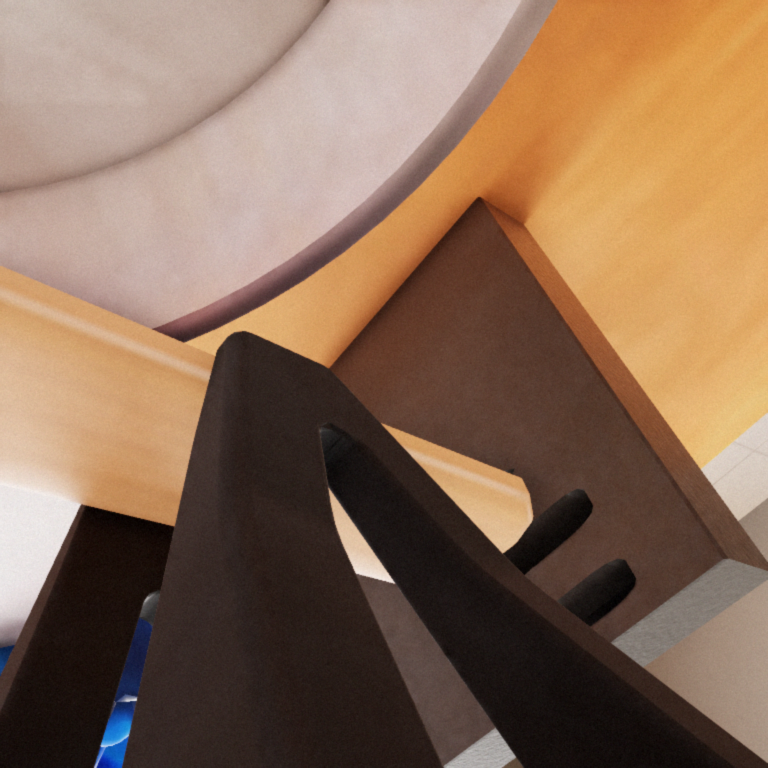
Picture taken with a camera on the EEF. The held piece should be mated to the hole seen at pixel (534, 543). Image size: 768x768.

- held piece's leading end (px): (495, 544)
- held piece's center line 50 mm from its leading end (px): (244, 473)
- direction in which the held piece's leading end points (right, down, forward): [0.68, 0.30, 0.67]
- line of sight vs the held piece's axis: 38°

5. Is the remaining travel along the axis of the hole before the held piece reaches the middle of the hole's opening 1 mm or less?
no
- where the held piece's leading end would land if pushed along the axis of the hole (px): (555, 559)
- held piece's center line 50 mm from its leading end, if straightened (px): (228, 477)

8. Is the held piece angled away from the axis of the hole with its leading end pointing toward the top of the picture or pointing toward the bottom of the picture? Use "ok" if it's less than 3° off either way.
ok

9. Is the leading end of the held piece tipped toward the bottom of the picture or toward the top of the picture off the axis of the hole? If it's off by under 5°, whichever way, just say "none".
none

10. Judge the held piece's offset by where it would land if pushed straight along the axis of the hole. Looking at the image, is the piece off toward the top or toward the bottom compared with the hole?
It's off toward the bottom of the image.

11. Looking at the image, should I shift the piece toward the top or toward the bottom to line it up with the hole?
Shift it toward the top of the image.

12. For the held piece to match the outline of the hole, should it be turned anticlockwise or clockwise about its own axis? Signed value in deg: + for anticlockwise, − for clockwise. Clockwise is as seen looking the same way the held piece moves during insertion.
2

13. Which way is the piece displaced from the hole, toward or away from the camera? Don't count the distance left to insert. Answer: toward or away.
toward

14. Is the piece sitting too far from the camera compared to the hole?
No

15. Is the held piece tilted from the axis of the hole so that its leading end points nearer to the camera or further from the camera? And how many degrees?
further, 4°

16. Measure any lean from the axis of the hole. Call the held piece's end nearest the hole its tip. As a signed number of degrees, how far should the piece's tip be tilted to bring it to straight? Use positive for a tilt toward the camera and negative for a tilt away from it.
+4°
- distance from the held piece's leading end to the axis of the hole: 5.5 mm
